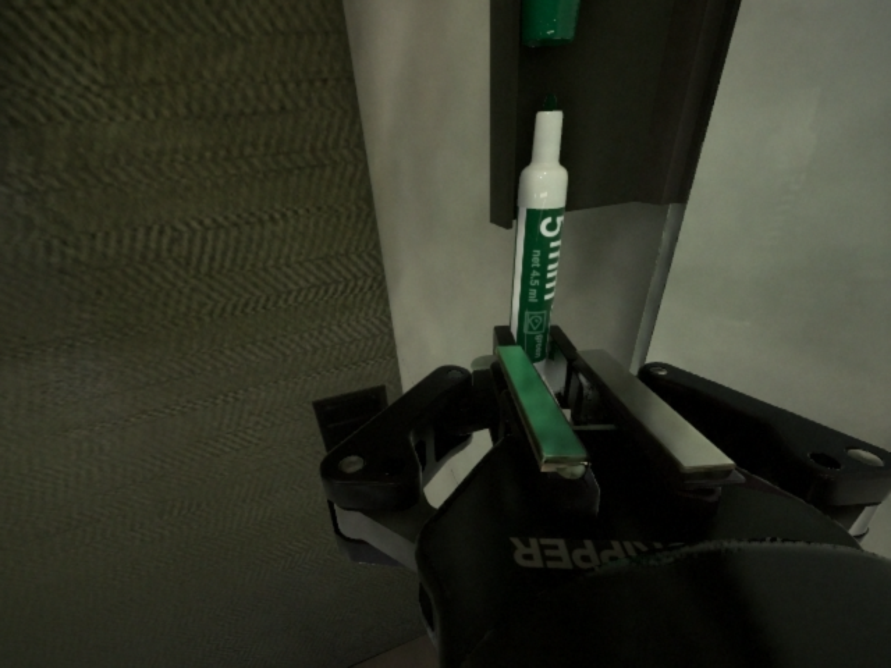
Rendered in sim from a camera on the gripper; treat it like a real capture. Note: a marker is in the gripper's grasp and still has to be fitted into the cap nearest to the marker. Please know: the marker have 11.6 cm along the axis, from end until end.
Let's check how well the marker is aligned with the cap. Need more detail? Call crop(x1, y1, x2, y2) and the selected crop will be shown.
crop(460, 10, 650, 200)
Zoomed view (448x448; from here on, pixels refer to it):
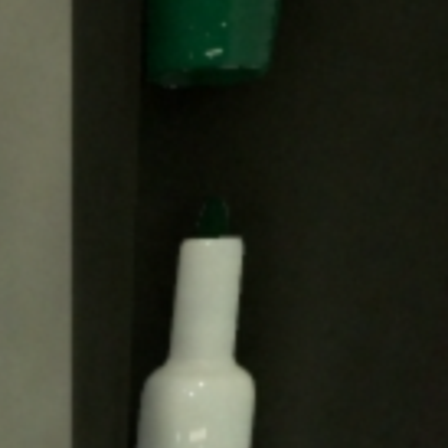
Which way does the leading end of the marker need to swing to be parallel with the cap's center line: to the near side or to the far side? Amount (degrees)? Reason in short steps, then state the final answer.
If it were straight, the marker would be seen about 87° from end-on
It's seen about 86° from end-on
Its rear end leans 87 - 86 = 1° to the near side, so its leading end points to the far side
Answer: Near side, 1 deg
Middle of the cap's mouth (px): (206, 76)
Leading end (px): (216, 197)
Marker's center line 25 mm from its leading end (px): (197, 390)
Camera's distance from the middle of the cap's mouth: 14.7 cm
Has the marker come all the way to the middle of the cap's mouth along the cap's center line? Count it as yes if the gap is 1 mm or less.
No
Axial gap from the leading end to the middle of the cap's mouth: 13.1 mm
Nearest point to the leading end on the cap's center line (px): (195, 197)
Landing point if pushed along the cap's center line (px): (228, 79)
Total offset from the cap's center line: 4.0 mm
